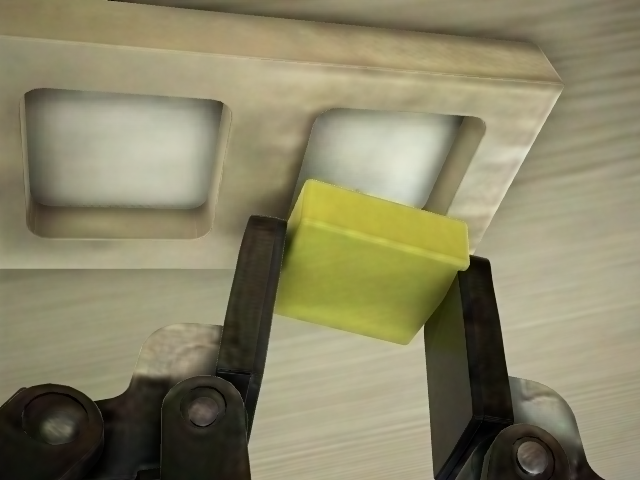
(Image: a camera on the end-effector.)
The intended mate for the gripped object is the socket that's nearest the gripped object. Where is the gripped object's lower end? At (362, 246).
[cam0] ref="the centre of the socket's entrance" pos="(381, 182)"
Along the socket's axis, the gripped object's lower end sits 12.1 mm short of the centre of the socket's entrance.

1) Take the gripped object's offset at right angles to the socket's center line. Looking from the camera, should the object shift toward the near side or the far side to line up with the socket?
Near side
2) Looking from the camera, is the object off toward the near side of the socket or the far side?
Far side
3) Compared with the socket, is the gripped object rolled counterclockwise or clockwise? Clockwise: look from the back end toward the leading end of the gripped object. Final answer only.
Clockwise
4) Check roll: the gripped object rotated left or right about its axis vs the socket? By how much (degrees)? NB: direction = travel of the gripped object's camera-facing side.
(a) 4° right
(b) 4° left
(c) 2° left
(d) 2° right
a
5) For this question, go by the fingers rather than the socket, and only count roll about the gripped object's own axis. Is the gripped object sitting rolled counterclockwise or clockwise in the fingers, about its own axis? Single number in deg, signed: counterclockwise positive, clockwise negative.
-8
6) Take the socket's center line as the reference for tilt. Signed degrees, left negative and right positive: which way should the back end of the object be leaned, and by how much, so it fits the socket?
+15°
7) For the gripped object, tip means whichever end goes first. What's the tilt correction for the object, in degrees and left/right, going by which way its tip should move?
15° left
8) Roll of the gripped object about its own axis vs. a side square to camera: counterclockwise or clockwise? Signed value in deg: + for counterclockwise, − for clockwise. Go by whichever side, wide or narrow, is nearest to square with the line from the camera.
-18
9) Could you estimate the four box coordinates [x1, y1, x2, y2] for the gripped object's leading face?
[266, 174, 469, 305]
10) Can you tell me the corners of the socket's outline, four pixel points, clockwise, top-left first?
(318, 105), (492, 118), (431, 243), (280, 241)
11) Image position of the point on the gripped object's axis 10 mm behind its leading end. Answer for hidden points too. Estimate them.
(360, 286)
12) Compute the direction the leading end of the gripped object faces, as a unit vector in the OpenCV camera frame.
[0.08, -0.76, 0.65]
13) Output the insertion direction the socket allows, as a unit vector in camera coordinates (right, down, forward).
[-0.19, -0.73, 0.65]
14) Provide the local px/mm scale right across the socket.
4.9
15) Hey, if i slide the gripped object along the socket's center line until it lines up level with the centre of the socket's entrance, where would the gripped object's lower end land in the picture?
(348, 203)
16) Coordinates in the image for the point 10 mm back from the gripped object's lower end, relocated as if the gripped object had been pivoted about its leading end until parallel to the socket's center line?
(374, 285)
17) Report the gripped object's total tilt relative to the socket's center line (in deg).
15°
